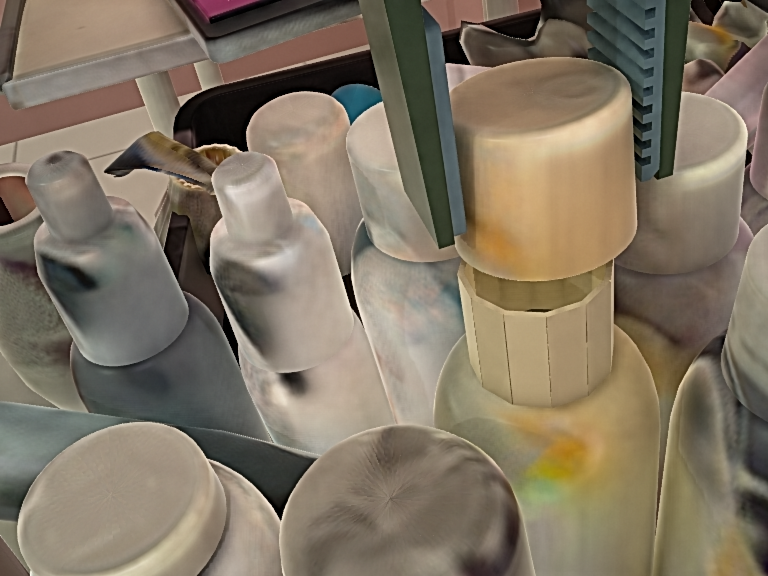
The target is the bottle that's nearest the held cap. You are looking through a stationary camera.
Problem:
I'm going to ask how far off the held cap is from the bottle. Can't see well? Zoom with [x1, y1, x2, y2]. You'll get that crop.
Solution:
[300, 50, 650, 400]
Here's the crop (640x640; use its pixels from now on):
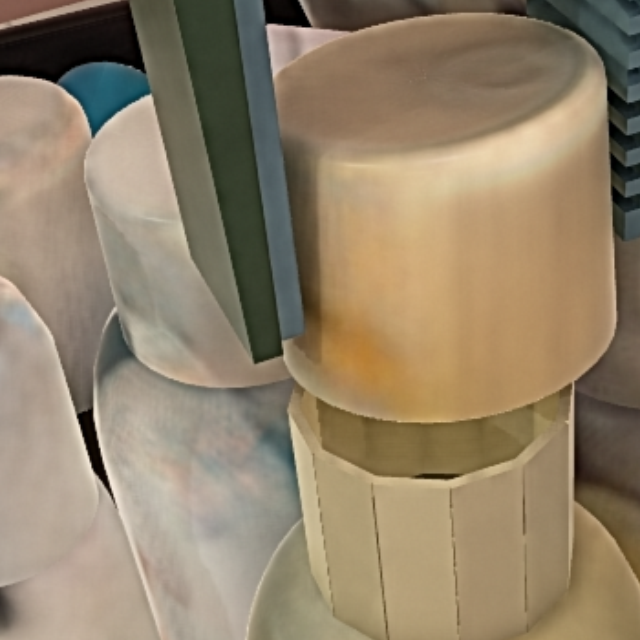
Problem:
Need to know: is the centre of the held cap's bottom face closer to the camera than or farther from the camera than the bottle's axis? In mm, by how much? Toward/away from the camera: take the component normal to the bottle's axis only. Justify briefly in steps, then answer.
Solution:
Leading end at (446, 329), bottle at (429, 390)
Gap along the axis ≈ 4.3 mm
Pushed straight on, it lands at (447, 357)
Its miss has a component of 31.9 px farther from the camera
Scale that way ≈ 5.33 px/mm
Offset = 31.9 / 5.33 = 6.0 mm
So: Farther, 6.0 mm
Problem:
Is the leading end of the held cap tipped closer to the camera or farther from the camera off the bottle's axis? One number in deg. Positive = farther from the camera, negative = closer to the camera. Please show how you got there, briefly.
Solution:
Leading end at (446, 329)
30 mm back along its center line: (421, 100)
If it were straight, that would be at (433, 114)
The difference has a component of 16.9 px farther from the camera
At about 4.82 px/mm, that's 16.9 / 4.82 = 3.5 mm
Its top leans asin(3.5 / 30) = 7° that way, so its leading end points closer to the camera
So: -7
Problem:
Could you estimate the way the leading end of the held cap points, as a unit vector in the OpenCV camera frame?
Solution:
[0.19, 0.81, 0.56]
